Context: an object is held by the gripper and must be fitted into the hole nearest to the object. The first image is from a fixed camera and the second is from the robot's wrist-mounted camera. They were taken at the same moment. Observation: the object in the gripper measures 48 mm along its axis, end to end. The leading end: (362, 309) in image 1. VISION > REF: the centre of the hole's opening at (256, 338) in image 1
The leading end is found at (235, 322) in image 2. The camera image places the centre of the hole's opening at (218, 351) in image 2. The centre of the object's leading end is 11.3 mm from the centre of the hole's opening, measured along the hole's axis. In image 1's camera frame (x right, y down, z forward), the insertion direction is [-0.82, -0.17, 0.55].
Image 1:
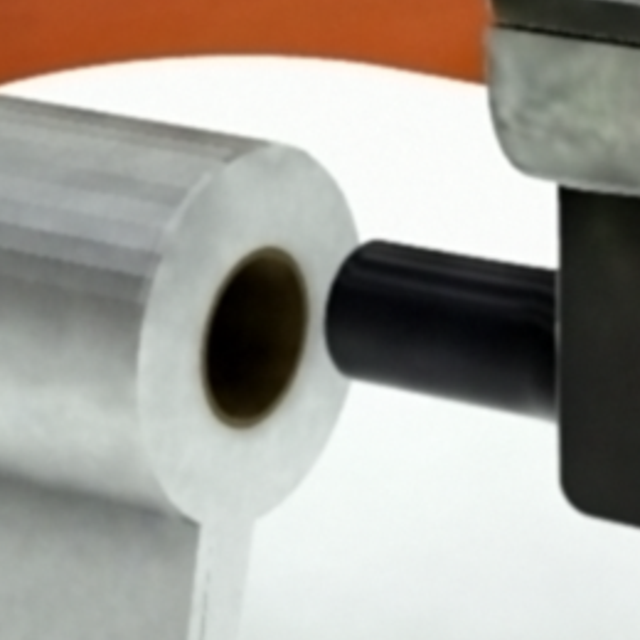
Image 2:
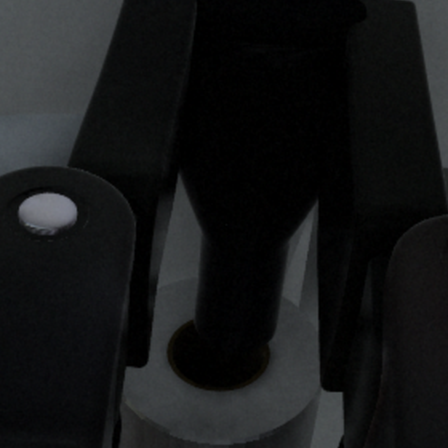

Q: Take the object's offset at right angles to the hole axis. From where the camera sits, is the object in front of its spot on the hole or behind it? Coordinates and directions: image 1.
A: in front

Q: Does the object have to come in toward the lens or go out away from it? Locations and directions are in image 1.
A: out

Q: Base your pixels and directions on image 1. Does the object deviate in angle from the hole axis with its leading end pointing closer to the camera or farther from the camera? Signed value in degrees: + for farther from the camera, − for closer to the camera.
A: 1

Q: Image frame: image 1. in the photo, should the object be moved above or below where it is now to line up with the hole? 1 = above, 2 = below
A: 2

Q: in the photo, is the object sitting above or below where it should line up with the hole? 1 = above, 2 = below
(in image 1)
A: 1

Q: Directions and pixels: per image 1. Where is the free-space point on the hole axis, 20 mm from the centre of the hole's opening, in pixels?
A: (476, 384)

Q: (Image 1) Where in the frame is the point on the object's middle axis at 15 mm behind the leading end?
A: (535, 342)

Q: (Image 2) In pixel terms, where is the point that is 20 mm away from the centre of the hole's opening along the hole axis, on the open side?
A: (228, 245)

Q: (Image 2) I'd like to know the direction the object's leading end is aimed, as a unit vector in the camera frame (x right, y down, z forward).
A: [-0.11, 0.78, 0.62]

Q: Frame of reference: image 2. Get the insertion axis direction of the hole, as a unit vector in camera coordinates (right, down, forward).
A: [-0.10, 0.78, 0.61]

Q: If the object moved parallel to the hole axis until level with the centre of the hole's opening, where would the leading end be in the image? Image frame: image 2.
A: (229, 380)

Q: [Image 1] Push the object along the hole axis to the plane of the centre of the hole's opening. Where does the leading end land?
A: (239, 284)

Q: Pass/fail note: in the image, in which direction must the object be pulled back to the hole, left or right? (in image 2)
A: Left

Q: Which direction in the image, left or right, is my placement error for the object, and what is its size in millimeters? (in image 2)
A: Right, 1.9 mm
